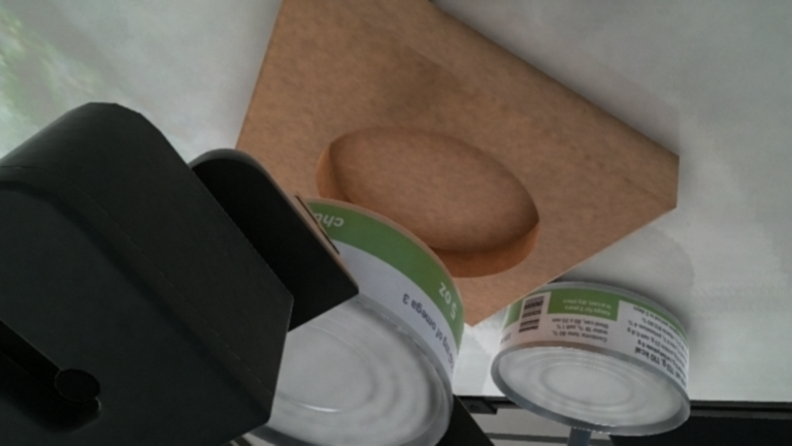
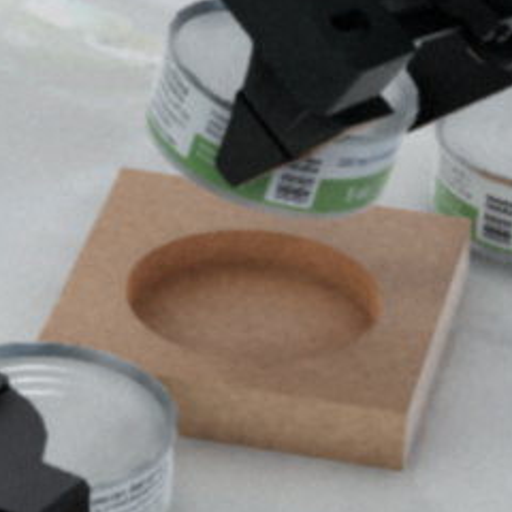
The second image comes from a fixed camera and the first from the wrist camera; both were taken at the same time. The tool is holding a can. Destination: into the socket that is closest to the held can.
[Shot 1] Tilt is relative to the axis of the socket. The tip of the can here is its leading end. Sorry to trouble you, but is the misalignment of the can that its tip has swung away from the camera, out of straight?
Yes
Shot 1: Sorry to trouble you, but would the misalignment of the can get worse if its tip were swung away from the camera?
Yes
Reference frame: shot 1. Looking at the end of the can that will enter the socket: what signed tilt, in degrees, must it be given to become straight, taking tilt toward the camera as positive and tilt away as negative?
14°
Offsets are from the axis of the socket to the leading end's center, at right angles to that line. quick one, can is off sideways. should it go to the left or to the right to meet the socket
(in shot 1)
to the right
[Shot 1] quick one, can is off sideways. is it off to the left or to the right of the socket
to the left
